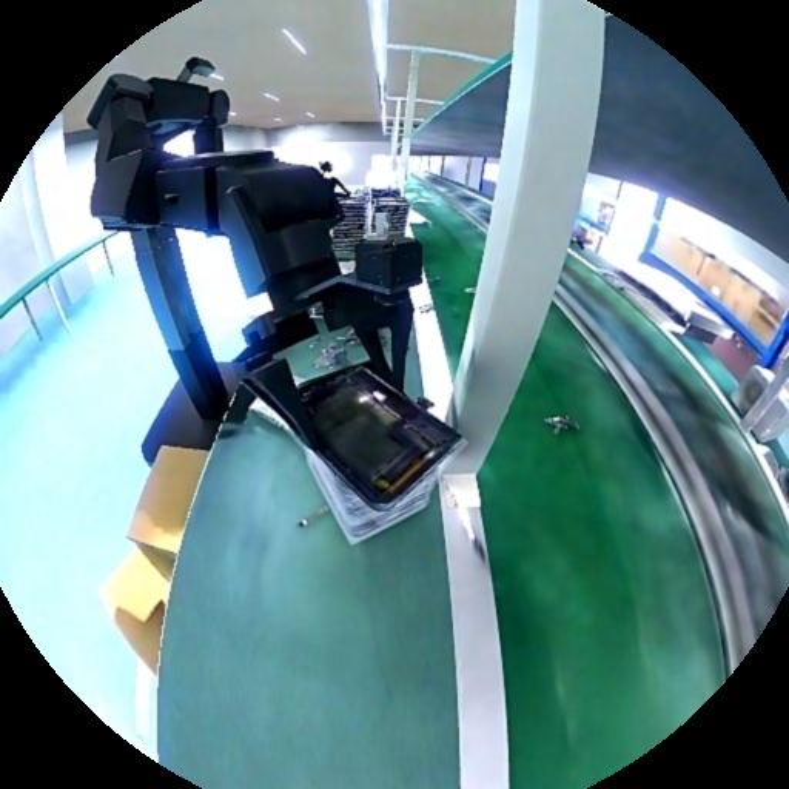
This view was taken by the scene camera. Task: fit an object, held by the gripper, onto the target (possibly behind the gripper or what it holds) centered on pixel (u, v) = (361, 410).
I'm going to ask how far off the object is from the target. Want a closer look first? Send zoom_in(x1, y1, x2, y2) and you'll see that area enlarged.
zoom_in(210, 290, 570, 650)
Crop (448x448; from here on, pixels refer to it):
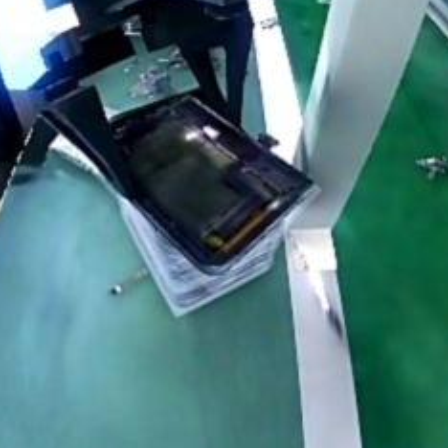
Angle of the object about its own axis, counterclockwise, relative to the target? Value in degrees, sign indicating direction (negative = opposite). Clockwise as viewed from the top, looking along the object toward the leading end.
15
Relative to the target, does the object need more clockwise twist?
Yes.
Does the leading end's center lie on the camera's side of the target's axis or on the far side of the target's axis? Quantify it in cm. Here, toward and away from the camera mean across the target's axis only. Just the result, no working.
camera's side, 2.47 cm
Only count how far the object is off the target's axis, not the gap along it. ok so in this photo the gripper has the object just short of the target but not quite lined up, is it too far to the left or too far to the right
too far to the right
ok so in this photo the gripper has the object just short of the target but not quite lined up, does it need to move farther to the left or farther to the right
farther to the left
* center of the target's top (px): (189, 150)
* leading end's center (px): (197, 175)
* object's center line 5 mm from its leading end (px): (197, 170)
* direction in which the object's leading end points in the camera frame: [-0.07, 0.72, 0.69]
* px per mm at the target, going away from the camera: 1.1
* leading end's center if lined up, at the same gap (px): (189, 147)
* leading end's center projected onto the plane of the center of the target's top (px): (197, 178)
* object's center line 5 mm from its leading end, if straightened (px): (197, 170)
